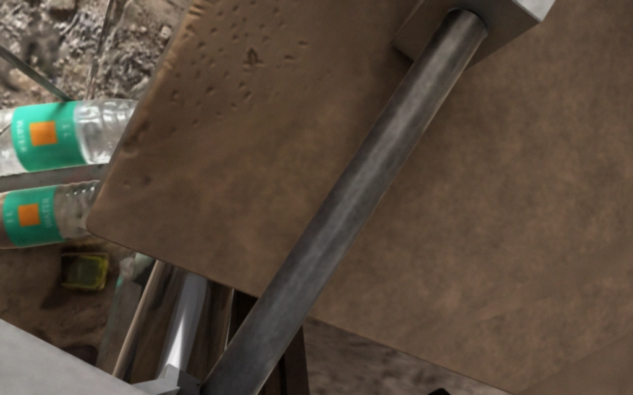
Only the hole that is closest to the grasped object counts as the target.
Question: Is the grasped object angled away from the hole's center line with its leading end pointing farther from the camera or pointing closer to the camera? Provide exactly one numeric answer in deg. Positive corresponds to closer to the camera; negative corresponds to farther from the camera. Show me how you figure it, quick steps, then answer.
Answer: Leading end at [465, 25]
50 mm back along its center line: [407, 114]
If it were straight, that would be at [407, 115]
The difference has a component of 1.0 px closer to the camera
At about 0.89 px/mm, that's 1.0 / 0.89 = 1.1 mm
Its back end leans asin(1.1 / 50) = 1° that way, so its leading end points farther from the camera
Final answer: -1
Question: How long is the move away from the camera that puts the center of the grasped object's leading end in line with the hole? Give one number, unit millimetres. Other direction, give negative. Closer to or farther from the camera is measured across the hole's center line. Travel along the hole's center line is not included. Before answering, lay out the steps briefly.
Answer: Leading end at [465, 25], hole at [466, 25]
Gap along the axis ≈ 3.2 mm
Pushed straight in, it lands at [468, 20]
Its miss has a component of 5.3 px closer to the camera
Scale that way ≈ 1.45 px/mm
Offset = 5.3 / 1.45 = 3.7 mm
Final answer: +3.7
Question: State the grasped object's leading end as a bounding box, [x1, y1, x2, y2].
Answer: [444, 8, 486, 42]
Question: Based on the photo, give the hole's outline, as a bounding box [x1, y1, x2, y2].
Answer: [445, 7, 488, 41]
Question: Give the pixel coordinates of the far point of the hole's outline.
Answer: [458, 37]
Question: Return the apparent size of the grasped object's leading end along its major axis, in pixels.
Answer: 45 px
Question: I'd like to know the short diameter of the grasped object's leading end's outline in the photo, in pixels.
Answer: 29 px
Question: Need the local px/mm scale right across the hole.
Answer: 2.2
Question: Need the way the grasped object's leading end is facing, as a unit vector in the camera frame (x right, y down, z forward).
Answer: [0.55, -0.83, 0.12]
